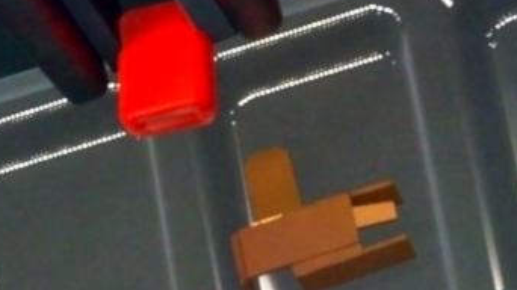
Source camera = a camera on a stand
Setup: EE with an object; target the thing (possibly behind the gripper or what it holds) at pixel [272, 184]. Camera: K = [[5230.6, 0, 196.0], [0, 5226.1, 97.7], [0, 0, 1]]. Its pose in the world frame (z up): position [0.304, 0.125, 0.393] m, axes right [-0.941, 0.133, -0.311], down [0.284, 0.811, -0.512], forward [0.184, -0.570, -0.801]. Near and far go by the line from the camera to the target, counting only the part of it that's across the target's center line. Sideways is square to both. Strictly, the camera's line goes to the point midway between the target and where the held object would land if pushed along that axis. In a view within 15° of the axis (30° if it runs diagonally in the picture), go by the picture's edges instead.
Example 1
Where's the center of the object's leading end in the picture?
[175, 78]

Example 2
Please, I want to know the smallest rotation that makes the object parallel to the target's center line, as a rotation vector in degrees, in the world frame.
[1, -1, 0]

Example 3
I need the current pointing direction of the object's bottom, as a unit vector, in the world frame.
[-0.02, -0.02, -1.00]

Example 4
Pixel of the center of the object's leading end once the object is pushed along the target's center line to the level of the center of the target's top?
[252, 205]

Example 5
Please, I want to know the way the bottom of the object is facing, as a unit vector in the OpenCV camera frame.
[0.33, 0.49, 0.81]

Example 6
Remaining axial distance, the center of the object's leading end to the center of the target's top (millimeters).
22.5 mm

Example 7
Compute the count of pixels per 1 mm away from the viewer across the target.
8.9

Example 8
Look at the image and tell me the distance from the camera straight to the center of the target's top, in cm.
47.6 cm

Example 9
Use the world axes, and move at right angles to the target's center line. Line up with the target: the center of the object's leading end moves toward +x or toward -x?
-x

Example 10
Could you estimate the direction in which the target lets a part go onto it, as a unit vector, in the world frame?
[0.00, 0.00, -1.00]

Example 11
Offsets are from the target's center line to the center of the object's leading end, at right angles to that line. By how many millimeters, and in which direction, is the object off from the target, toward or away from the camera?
0.9 mm toward the camera

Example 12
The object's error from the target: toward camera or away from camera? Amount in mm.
Toward camera, 0.9 mm.

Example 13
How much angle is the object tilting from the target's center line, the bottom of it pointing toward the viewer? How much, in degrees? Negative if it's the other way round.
-1

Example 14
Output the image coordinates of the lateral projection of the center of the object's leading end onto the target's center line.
[195, 57]

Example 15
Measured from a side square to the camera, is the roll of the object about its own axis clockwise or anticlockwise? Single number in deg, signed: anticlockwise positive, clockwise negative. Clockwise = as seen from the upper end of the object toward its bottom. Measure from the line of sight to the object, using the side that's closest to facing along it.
-27
